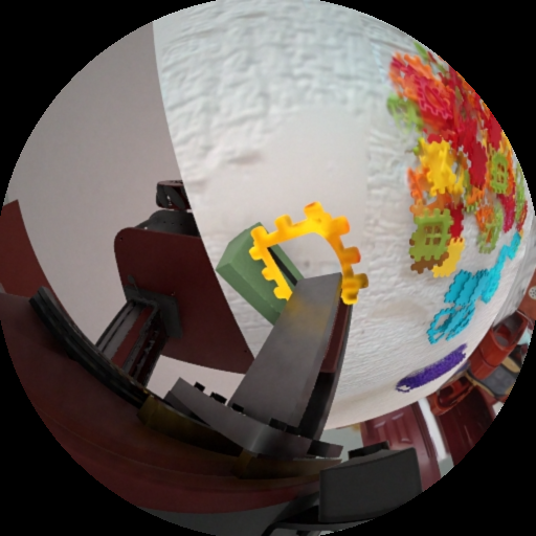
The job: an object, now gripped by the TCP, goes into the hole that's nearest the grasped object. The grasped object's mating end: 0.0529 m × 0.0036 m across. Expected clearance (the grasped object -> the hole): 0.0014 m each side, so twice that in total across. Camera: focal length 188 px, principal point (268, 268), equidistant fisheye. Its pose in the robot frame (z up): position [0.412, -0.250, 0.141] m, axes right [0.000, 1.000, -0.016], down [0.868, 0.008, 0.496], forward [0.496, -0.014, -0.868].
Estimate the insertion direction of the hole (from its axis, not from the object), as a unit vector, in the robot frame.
[0.55, -0.73, -0.41]
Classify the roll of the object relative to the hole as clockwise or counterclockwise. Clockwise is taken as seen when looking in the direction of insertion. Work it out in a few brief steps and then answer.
Across its leading end, its midline runs from (249, 249) to (278, 297)
Matched to the hole, that would run from (246, 252) to (280, 294)
So it's rolled about 9° clockwise
Final answer: clockwise
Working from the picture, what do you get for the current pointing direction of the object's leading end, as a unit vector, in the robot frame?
[0.48, -0.75, -0.45]
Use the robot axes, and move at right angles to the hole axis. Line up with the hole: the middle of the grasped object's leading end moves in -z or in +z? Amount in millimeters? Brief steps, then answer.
Move down in the image ≈ 2.4 mm, along [0.80, 0.33, 0.50]
Move away from the camera ≈ 34.0 mm, along [0.23, 0.60, -0.76]
z: 2.4 × 0.5 + 34.0 × -0.76 = -24.6 mm
Final answer: -z, 24.6 mm
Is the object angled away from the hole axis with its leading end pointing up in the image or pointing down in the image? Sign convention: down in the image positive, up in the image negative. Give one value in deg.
-5
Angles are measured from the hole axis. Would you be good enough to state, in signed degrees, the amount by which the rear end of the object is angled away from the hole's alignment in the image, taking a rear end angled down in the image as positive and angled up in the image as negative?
+5°
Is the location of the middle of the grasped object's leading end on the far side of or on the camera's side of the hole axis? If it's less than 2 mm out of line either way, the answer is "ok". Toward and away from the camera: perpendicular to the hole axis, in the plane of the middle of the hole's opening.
camera's side
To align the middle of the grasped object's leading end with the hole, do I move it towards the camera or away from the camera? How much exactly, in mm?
away, 34.0 mm
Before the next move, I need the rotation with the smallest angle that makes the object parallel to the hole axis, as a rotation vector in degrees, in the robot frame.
[-1, -3, 4]
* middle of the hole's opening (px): (286, 271)
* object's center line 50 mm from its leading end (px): (350, 255)
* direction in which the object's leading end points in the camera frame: [-0.75, 0.19, 0.64]
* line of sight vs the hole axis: 55 degrees
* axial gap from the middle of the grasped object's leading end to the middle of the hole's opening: 8.7 mm
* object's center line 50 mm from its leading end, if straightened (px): (348, 245)
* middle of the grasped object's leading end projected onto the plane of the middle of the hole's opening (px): (254, 278)
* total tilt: 5 degrees
